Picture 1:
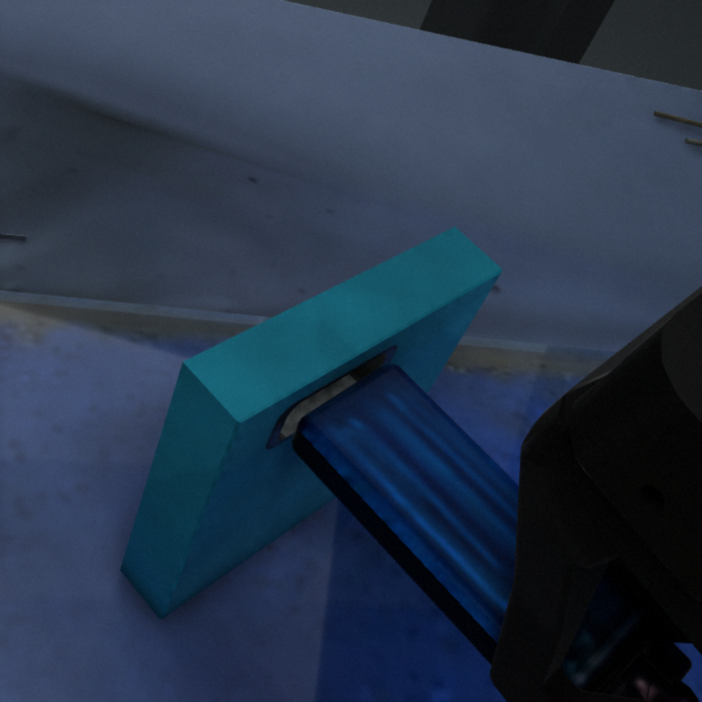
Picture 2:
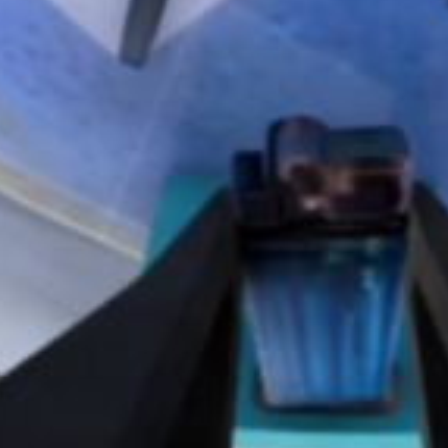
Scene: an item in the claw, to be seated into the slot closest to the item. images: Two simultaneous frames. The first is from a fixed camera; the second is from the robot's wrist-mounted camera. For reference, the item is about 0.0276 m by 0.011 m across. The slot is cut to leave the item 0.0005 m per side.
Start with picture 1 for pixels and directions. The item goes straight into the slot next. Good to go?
Not yet. Twist the item 5 deg clockwise, as seen from its rear end. Then slide it straight in.
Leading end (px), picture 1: (339, 399)
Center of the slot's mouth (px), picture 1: (334, 396)
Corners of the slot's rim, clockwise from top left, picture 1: (291, 408), (390, 349), (371, 385), (274, 444)
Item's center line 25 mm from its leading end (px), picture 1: (426, 489)
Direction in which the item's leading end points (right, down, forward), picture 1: [-0.67, -0.67, 0.32]
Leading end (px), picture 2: (325, 386)
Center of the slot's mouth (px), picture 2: (327, 387)
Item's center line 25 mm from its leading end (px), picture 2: (324, 339)
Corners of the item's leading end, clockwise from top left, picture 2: (267, 369), (381, 363), (386, 401), (267, 407)
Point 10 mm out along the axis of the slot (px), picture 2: (326, 370)
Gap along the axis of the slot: 1 mm
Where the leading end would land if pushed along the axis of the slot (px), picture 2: (326, 388)
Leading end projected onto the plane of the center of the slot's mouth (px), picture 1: (335, 394)
